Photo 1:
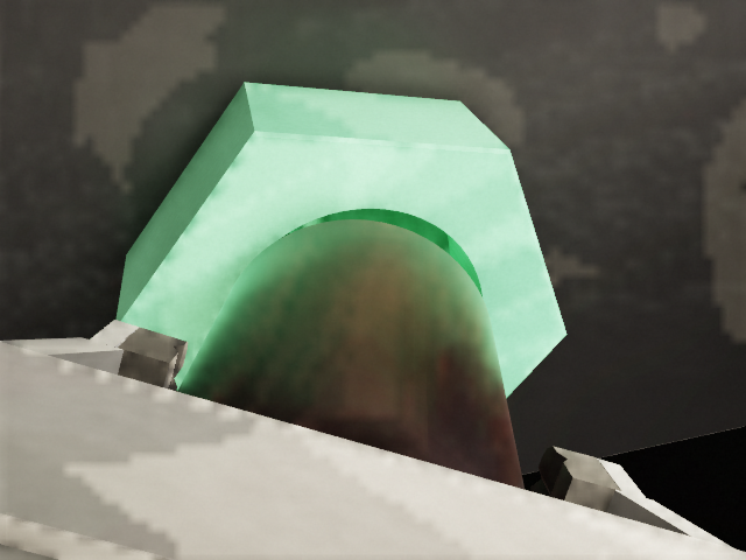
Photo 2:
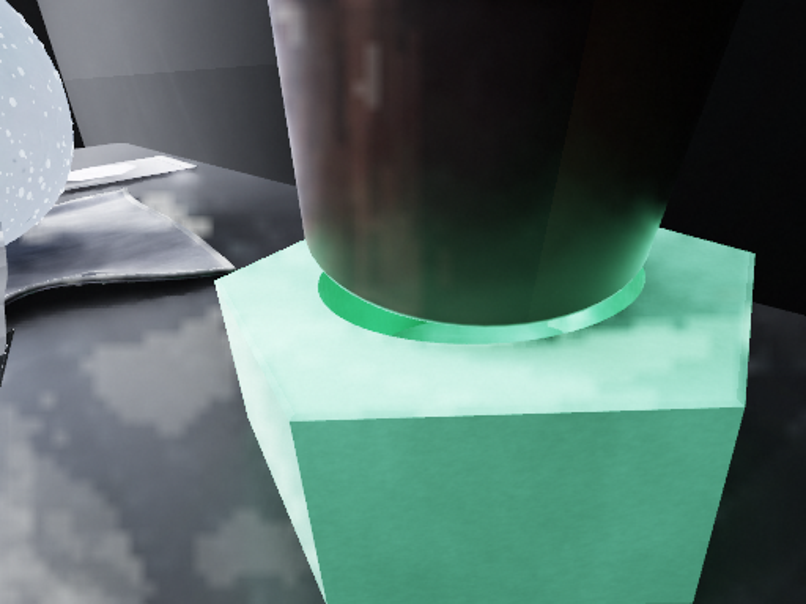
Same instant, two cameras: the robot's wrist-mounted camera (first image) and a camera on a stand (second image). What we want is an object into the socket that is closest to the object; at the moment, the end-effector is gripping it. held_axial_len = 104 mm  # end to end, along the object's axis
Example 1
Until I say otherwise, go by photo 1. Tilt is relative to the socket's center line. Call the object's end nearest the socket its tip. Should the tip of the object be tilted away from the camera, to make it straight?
No
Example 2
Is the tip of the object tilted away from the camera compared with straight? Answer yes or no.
yes
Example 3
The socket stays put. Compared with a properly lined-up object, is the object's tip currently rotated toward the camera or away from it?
The tip is rotated 10° away from the camera.
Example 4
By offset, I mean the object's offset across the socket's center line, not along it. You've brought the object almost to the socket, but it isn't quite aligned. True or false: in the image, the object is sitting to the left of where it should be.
True
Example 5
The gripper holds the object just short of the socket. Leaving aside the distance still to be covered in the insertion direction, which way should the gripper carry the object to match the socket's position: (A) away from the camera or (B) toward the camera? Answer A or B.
A
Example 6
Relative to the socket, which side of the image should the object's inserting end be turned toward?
Left
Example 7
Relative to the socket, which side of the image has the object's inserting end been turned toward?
Right
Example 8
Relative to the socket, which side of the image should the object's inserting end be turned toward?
Left
